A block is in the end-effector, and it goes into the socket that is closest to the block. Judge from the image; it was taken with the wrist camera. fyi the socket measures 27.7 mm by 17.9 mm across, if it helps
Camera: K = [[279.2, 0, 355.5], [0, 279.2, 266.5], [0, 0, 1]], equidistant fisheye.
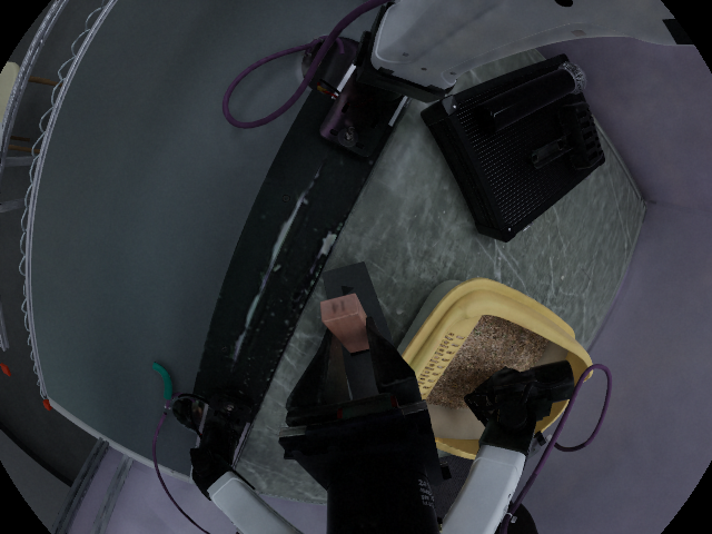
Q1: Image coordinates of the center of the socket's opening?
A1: (362, 344)
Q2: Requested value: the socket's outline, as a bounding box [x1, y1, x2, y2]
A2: [345, 332, 379, 356]
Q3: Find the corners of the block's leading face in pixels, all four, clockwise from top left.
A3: (347, 337), (374, 331), (377, 347), (350, 353)
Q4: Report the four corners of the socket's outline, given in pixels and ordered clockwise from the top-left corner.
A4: (345, 340), (373, 332), (379, 348), (350, 356)
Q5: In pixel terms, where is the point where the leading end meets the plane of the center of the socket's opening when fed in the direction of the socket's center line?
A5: (363, 347)
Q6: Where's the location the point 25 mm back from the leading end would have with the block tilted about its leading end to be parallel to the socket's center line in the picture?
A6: (359, 330)
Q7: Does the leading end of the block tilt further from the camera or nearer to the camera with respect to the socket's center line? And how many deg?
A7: further, 4°
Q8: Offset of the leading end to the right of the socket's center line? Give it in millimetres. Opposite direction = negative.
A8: +0.5
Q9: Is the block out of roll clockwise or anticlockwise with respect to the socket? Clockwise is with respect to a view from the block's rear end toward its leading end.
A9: clockwise
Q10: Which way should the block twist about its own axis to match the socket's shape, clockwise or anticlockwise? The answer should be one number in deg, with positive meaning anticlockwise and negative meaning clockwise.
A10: +6
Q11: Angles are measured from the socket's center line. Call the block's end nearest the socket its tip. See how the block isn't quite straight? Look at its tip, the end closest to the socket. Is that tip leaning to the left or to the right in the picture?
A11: Right
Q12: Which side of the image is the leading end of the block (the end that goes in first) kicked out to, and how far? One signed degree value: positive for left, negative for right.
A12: -8°
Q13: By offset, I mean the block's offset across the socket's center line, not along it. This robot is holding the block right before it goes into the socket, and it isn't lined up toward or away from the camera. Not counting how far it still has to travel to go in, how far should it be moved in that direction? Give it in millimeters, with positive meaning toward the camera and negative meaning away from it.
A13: -3.7 mm
